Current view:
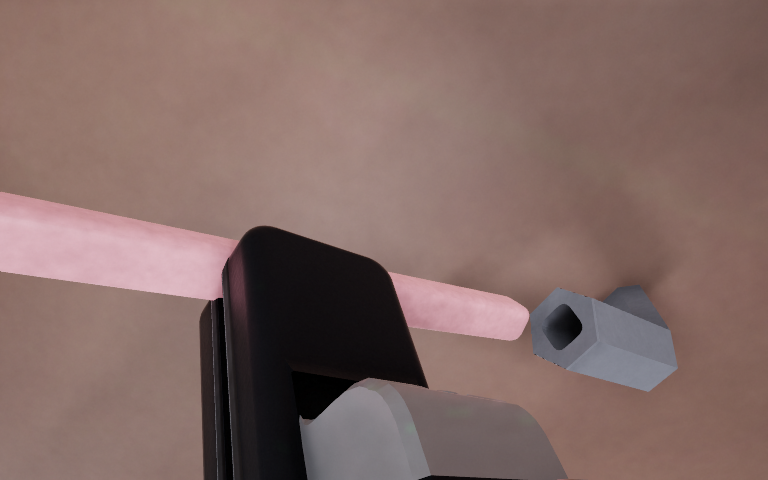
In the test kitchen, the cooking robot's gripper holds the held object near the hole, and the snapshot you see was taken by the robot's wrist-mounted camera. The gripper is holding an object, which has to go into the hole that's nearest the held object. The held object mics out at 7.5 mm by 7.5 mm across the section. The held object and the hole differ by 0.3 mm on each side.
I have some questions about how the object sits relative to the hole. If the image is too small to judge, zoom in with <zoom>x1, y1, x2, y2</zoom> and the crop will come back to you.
<zoom>480, 220, 680, 420</zoom>
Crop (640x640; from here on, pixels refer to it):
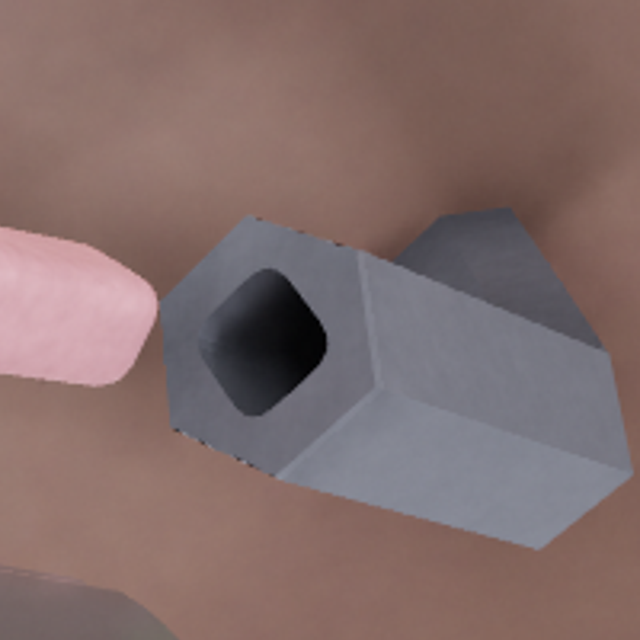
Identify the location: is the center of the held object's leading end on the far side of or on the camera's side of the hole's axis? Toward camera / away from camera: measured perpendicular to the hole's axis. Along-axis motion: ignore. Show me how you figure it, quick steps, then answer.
Leading end at (114, 318), hole at (260, 341)
Gap along the axis ≈ 10.7 mm
Pushed straight in, it lands at (217, 352)
Its miss has a component of 37.9 px away from the camera
Scale that way ≈ 12.99 px/mm
Offset = 37.9 / 12.99 = 2.9 mm
Answer: far side
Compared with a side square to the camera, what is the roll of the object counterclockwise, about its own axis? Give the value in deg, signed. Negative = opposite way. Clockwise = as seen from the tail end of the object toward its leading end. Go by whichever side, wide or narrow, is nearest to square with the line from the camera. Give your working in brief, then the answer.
Across its leading end, its midline runs from (91, 366) to (138, 269)
Square to the camera, that would run from (106, 373) to (122, 263)
So it's rolled about 21° clockwise
Answer: -21
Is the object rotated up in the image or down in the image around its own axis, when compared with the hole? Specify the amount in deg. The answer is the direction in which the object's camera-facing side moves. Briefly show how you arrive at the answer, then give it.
Across its leading end, its midline runs from (91, 366) to (138, 269)
Matched to the hole, that would run from (79, 354) to (150, 281)
So it's rolled about 20° up in the image
Answer: up, 20°
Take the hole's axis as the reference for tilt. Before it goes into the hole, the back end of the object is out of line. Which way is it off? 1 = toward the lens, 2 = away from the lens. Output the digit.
1
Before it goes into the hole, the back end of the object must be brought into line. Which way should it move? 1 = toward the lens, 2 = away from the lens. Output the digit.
2
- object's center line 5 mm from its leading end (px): (66, 309)
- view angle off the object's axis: 35°
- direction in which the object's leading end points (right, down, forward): [0.75, 0.20, 0.63]
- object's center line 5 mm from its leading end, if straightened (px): (62, 301)
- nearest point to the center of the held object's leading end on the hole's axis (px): (157, 306)
